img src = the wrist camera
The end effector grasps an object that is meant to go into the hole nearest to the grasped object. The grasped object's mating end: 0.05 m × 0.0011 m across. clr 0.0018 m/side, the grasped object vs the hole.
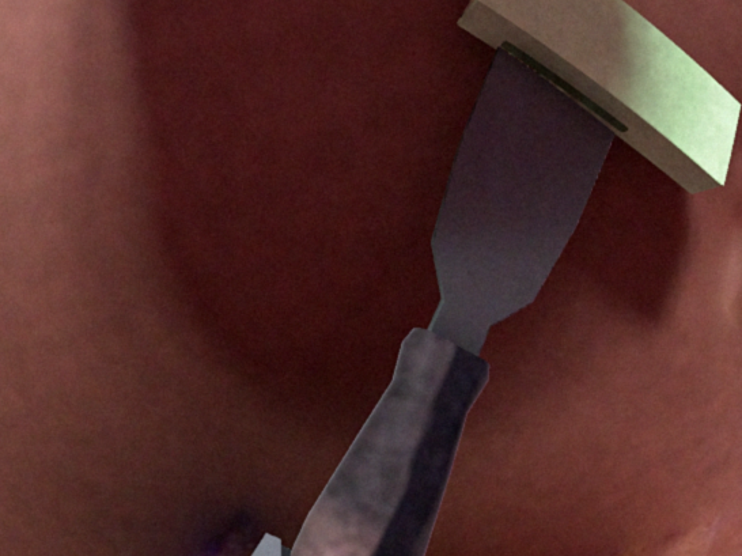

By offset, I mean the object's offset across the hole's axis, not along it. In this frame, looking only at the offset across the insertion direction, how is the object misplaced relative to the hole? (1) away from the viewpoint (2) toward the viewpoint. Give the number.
2
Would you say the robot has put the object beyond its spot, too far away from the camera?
No
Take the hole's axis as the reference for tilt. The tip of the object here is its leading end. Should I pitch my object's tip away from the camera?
No.
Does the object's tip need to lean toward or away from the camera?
It needs to lean toward the camera.
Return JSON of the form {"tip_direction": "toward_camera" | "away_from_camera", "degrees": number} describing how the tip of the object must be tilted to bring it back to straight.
{"tip_direction": "toward_camera", "degrees": 5}
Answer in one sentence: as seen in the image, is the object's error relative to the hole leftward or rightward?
Its error is leftward.
